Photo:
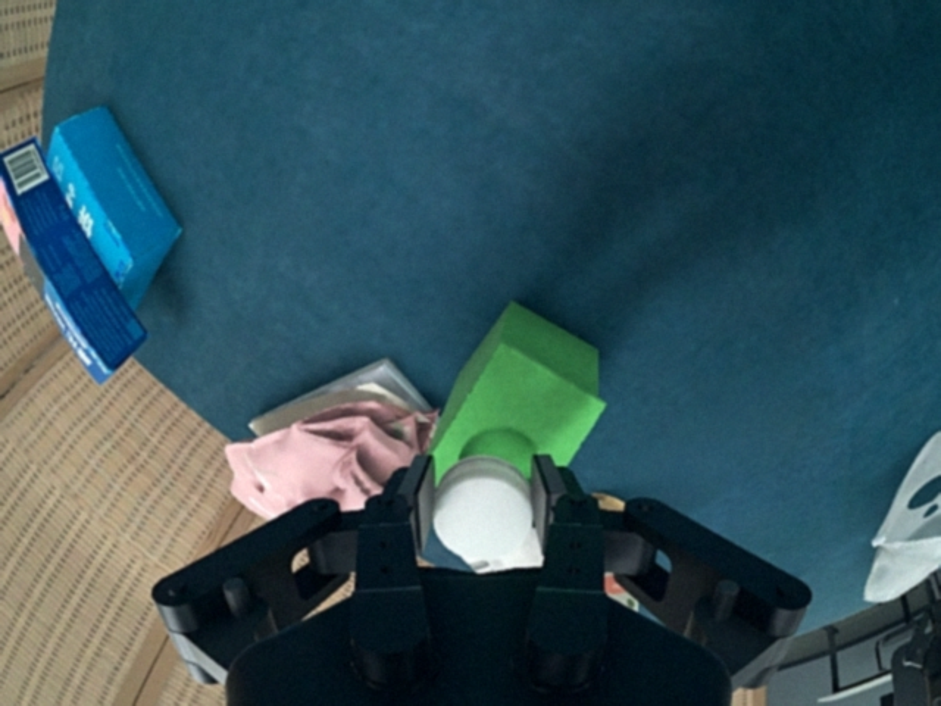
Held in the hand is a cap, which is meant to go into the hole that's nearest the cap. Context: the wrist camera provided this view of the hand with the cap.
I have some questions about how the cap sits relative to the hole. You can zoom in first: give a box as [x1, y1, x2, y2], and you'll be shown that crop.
[350, 350, 570, 570]
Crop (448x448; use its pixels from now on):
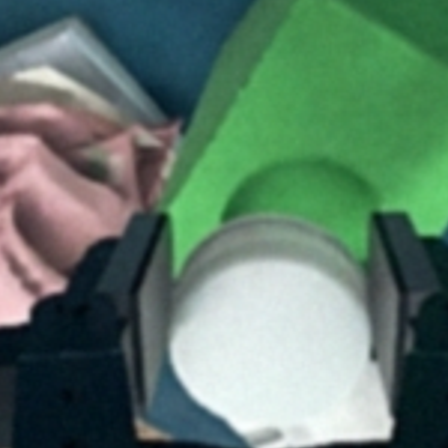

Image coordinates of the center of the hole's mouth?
(303, 235)

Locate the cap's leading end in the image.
(270, 302)

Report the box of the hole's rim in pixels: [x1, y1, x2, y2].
[219, 154, 387, 310]

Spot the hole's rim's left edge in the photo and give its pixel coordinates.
(218, 239)

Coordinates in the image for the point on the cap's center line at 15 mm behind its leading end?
(270, 337)

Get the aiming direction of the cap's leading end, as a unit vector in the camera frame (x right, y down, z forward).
[0.03, -0.09, 1.00]

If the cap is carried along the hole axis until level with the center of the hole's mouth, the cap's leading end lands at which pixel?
(270, 243)

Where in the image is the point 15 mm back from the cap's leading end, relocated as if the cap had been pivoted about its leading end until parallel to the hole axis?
(270, 338)

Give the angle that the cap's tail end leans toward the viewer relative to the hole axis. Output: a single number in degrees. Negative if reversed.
+0.3

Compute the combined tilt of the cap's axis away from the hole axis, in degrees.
0.4°
